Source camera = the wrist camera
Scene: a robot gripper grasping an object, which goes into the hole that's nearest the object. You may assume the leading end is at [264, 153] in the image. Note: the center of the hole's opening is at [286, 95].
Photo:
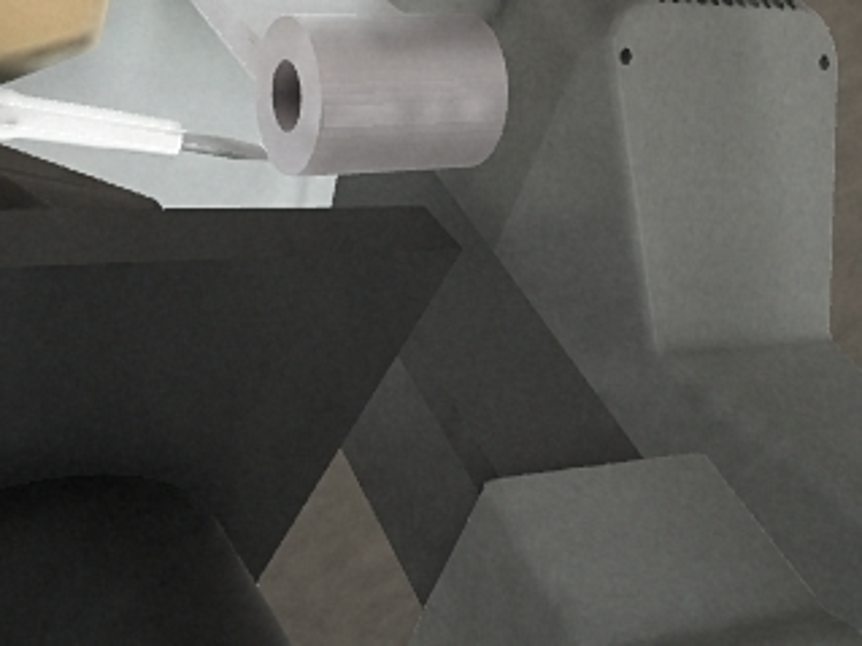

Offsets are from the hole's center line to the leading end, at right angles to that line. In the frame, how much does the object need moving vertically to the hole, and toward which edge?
9 mm, toward the top edge

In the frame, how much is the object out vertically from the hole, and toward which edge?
9 mm, toward the bottom edge

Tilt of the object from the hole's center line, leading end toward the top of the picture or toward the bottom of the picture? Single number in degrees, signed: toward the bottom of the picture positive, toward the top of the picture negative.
10

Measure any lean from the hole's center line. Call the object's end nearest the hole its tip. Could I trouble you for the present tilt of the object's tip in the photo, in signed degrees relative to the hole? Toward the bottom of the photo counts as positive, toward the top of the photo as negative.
+10°

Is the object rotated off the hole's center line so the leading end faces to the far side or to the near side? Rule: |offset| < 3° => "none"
far side

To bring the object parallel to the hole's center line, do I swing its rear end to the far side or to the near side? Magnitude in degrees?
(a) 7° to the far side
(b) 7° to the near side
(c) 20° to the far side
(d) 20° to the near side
a
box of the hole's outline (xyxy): [271, 59, 301, 132]
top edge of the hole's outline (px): [284, 59]
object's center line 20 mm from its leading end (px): [155, 137]
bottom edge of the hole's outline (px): [287, 132]
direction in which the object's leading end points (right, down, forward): [0.86, 0.13, 0.49]
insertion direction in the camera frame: [0.92, -0.04, 0.40]
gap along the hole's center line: 4 mm
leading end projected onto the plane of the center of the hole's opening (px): [289, 151]
